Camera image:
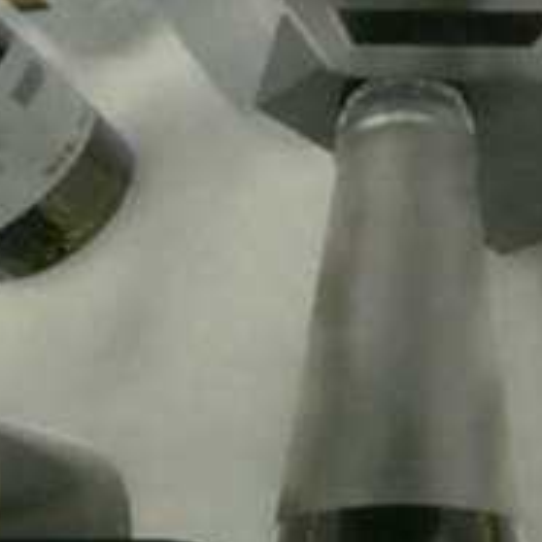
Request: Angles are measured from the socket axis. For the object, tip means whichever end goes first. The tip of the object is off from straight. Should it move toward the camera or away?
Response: toward
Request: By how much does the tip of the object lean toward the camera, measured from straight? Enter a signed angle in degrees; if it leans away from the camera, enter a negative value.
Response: -5°
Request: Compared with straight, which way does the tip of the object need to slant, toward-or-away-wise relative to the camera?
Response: Toward the camera
